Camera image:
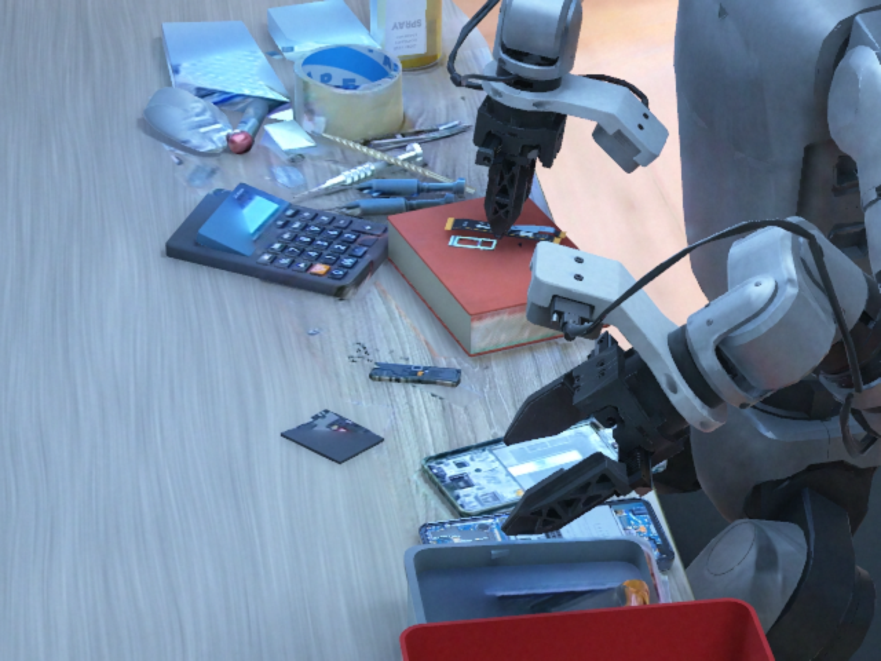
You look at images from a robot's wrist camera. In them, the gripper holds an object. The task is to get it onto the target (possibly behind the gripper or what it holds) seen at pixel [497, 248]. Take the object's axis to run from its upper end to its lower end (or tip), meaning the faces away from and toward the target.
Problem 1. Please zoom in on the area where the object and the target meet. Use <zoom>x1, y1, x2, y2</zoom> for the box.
<zoom>340, 50, 790, 500</zoom>
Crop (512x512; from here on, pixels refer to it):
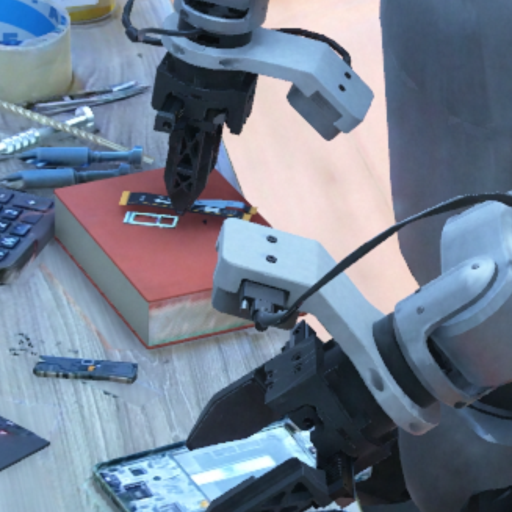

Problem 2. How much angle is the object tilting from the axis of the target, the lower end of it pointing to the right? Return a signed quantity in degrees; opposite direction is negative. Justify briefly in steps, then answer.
Lower end at (187, 208)
10 mm back along its center line: (187, 194)
If it were straight, that would be at (187, 194)
The difference has a component of 0.1 px to the right
At about 1.49 px/mm, that's 0.1 / 1.49 = 0.1 mm
Its upper end leans asin(0.1 / 10) = 1° that way, so its lower end points to the left
So: -1

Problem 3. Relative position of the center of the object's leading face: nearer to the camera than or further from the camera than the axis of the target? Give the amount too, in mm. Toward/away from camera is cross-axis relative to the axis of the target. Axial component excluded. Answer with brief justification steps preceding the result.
Lower end at (187, 208), target at (179, 226)
Gap along the axis ≈ 9.4 mm
Pushed straight on, it lands at (186, 220)
Its miss has a component of 6.5 px further from the camera
Scale that way ≈ 0.73 px/mm
Offset = 6.5 / 0.73 = 8.9 mm
So: 8.9 mm further
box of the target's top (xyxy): [52, 157, 311, 301]
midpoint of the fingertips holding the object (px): (183, 206)
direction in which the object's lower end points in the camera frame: [-0.01, 0.86, 0.52]
